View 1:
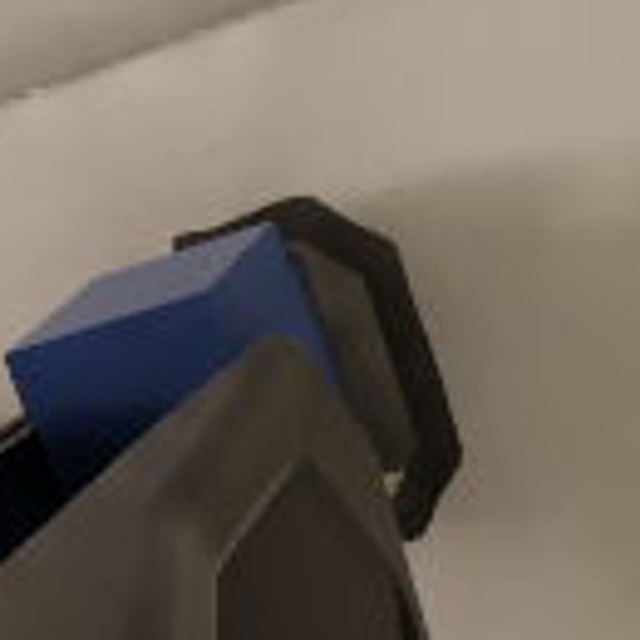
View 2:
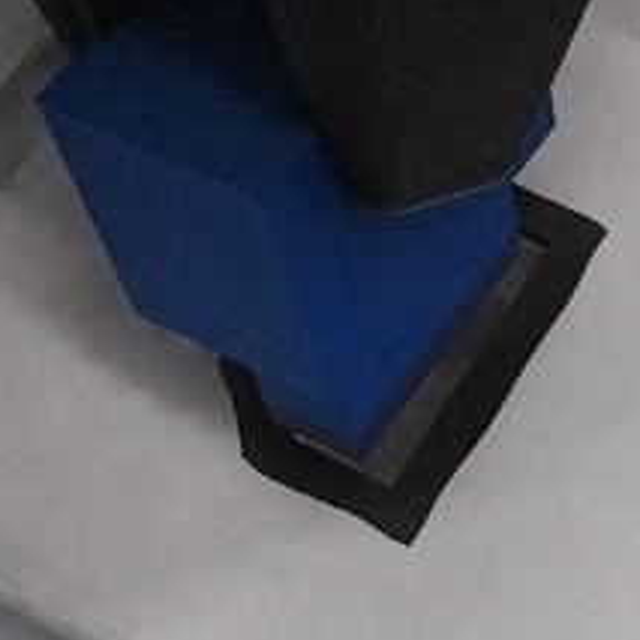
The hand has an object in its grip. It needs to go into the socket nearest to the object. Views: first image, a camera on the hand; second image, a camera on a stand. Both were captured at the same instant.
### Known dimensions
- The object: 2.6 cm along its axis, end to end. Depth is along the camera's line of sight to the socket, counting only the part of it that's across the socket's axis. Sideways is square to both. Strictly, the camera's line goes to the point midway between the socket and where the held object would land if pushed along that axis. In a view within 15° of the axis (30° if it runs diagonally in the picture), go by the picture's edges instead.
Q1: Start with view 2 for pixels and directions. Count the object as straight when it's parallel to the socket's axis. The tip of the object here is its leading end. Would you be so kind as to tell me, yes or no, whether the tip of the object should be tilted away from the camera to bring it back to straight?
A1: Yes
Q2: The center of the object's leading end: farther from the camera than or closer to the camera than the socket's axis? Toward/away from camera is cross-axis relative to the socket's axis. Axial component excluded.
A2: Closer
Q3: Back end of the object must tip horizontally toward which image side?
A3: Right
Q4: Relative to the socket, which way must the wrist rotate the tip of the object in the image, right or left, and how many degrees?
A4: Left, 2 degrees
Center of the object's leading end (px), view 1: [278, 364]
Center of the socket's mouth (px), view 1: [324, 377]
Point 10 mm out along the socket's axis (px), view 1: [263, 415]
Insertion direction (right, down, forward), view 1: [0.41, -0.05, 0.91]
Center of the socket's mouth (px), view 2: [399, 324]
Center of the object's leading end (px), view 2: [385, 327]
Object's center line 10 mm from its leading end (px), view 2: [354, 217]
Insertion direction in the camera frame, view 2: [-0.10, 0.36, 0.93]
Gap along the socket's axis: 0.0043 m
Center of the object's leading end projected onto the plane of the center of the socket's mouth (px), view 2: [391, 358]
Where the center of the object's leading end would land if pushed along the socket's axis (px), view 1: [304, 349]
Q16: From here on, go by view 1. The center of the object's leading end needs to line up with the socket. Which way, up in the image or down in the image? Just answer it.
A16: Down
